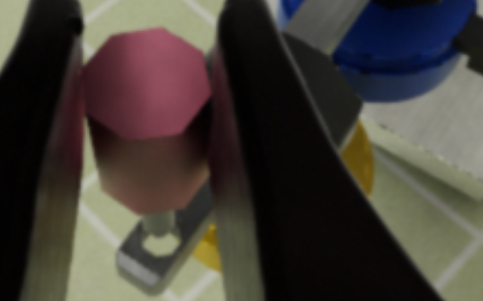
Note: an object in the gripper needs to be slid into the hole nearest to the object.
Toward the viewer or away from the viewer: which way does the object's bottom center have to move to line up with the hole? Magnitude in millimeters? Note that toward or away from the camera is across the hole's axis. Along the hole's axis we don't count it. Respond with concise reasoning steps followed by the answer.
Bottom at (159, 232), hole at (160, 234)
Gap along the axis ≈ 2.4 mm
Pushed straight in, it lands at (159, 238)
Its miss has a component of 3.2 px toward the viewer
Scale that way ≈ 5.79 px/mm
Offset = 3.2 / 5.79 = 0.6 mm
Final answer: Away, 0.6 mm
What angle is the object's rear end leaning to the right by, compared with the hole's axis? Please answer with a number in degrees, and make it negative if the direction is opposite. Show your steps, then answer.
Bottom at (159, 232)
30 mm back along its center line: (151, 149)
If it were straight, that would be at (154, 145)
The difference has a component of 3.3 px to the left
At about 7.46 px/mm, that's 3.3 / 7.46 = 0.4 mm
Its rear end leans asin(0.4 / 30) = 1° that way, so its bottom points to the right
Final answer: -1
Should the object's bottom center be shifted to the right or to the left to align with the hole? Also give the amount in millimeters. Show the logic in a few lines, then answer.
Bottom at (159, 232), hole at (160, 234)
Gap along the axis ≈ 2.4 mm
Pushed straight in, it lands at (159, 238)
Its miss has a component of 1.6 px to the left
Scale that way ≈ 6.11 px/mm
Offset = 1.6 / 6.11 = 0.3 mm
Final answer: Right, 0.3 mm
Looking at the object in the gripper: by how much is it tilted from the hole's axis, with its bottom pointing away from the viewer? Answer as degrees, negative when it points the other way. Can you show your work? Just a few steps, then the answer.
If it were straight, the object would be seen about 22° from end-on
It's seen about 21° from end-on
Its rear end leans 22 - 21 = 1° toward the viewer, so its bottom points away from the viewer
Final answer: 1
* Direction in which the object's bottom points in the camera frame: [0.04, 0.55, 0.83]
